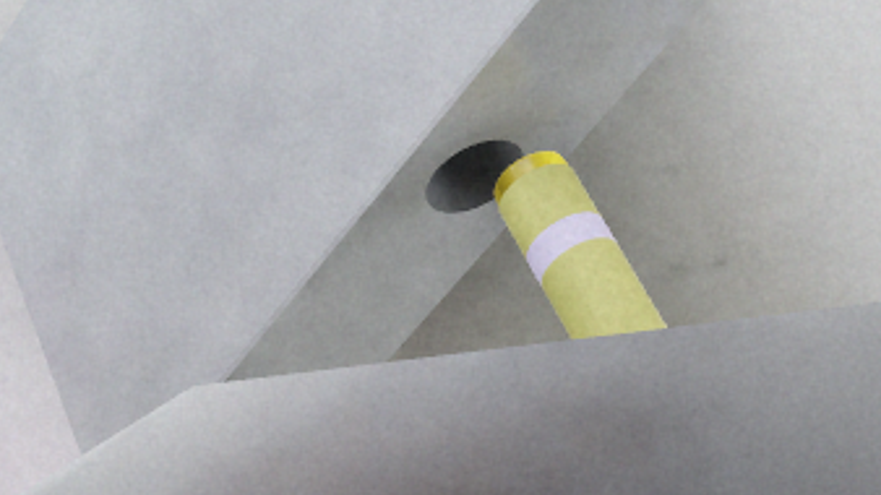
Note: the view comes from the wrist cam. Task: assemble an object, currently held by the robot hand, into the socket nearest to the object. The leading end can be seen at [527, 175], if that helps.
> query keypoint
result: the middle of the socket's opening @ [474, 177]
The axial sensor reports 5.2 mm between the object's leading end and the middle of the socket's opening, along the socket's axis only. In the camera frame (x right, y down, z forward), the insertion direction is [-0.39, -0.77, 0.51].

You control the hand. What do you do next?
Shift the object 4.5 mm left and 3.8 mm away from the camera. Then guide it straight in.
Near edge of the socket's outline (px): [459, 150]
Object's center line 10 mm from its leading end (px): [574, 256]
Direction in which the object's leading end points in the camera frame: [-0.41, -0.77, 0.48]
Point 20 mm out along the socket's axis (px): [559, 336]
